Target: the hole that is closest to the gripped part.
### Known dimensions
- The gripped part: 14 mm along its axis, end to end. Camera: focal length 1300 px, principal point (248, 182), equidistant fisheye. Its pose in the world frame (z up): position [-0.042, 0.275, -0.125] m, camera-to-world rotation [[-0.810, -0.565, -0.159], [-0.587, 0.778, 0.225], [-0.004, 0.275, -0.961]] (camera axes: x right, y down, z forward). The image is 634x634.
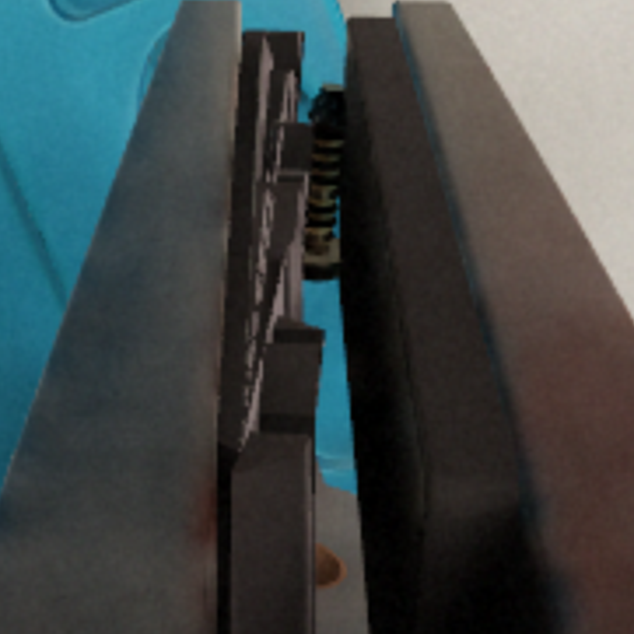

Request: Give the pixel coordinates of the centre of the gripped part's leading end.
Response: (309, 271)

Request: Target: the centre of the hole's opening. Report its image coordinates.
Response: (296, 561)

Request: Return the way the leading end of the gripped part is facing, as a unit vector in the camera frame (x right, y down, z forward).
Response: [-0.11, 0.88, 0.46]

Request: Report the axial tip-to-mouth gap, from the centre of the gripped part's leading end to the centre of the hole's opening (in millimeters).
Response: 20.6

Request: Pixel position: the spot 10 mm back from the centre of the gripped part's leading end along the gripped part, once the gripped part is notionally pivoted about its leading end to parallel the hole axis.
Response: (342, 131)

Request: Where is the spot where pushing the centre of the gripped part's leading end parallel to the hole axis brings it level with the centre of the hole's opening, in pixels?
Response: (248, 527)

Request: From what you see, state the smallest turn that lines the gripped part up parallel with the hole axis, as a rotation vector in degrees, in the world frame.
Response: [10, 5, -5]

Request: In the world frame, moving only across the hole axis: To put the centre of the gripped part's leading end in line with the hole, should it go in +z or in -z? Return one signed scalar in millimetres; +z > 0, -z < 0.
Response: 3.7

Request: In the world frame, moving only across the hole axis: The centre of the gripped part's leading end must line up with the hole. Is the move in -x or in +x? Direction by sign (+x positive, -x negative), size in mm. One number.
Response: -3.2

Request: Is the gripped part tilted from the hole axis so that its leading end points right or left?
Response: Right

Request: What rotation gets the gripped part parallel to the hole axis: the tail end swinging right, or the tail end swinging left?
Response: Right

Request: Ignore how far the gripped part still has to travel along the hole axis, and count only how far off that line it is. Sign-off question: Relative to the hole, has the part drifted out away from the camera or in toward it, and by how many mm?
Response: Out away from the camera, 3.2 mm

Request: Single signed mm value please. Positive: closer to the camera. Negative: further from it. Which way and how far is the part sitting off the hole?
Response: -3.2

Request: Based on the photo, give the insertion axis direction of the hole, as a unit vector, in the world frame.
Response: [-0.41, 0.91, 0.00]

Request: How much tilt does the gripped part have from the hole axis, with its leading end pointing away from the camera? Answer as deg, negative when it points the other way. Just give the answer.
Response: 12
